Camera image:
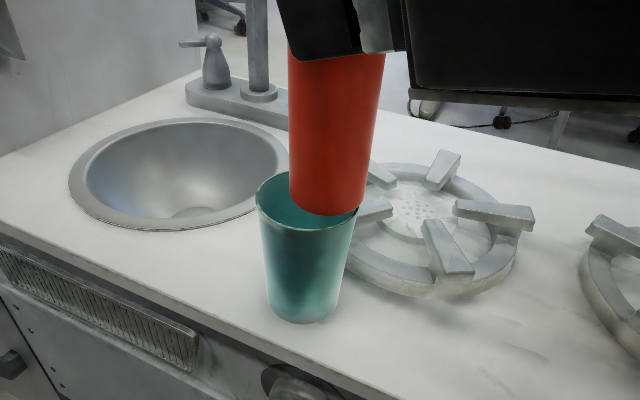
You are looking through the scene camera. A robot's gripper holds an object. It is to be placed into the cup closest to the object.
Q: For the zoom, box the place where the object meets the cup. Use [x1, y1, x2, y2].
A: [150, 0, 420, 270]
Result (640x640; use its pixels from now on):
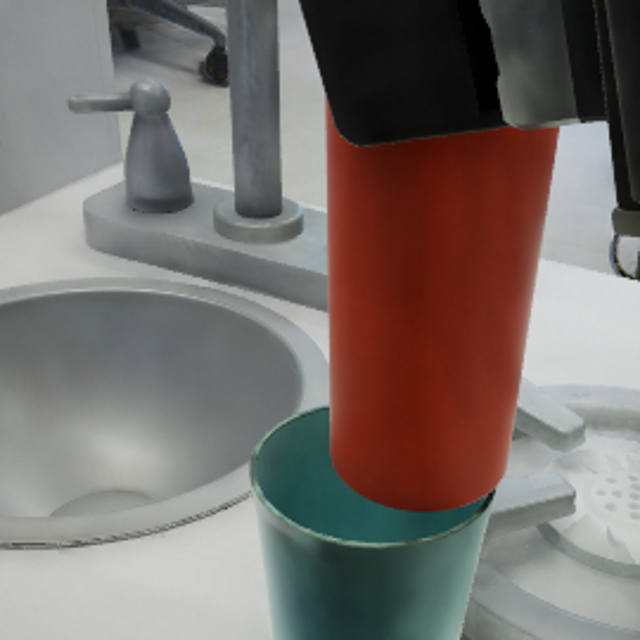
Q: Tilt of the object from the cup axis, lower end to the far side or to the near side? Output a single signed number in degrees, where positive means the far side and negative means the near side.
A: 4.1
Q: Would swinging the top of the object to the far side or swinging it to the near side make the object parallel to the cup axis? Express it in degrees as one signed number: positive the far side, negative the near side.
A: 4.1
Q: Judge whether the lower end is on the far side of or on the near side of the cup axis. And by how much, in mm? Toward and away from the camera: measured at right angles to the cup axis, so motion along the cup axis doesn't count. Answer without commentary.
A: Far side, 2.0 mm
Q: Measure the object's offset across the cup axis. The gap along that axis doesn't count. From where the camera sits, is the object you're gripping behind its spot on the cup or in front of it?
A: Behind
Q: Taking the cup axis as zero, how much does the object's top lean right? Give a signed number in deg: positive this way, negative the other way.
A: -1.0
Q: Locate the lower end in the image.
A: (419, 454)
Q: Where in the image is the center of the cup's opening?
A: (374, 466)
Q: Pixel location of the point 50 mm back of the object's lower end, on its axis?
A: (436, 209)
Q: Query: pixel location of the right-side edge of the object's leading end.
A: (507, 459)
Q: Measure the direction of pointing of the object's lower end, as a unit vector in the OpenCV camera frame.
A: [-0.04, 0.76, 0.65]
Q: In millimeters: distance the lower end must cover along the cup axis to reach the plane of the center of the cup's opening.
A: 2.0 mm
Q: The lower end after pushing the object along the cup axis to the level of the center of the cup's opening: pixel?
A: (418, 463)
